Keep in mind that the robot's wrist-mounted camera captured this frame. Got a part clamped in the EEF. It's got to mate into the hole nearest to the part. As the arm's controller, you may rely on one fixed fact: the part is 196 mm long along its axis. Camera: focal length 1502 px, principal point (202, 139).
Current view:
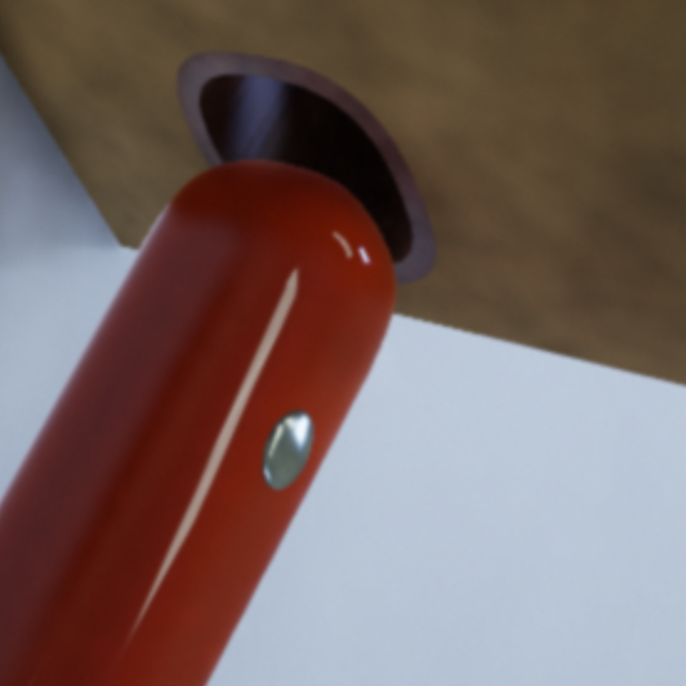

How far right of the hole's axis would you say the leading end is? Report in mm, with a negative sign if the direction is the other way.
1.5
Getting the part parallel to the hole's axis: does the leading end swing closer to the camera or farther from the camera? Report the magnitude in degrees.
10 degrees farther
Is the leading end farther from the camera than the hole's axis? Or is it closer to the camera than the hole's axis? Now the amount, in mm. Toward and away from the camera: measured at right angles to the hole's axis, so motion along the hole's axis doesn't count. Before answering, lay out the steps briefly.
Leading end at (325, 186), hole at (306, 173)
Gap along the axis ≈ 1.7 mm
Pushed straight in, it lands at (336, 167)
Its miss has a component of 21.3 px closer to the camera
Scale that way ≈ 7.58 px/mm
Offset = 21.3 / 7.58 = 2.8 mm
Answer: 2.8 mm closer
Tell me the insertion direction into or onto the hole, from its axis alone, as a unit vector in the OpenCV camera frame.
[0.47, -0.74, 0.48]
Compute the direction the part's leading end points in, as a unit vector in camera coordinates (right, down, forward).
[0.48, -0.82, 0.32]
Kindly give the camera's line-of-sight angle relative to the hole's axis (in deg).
60
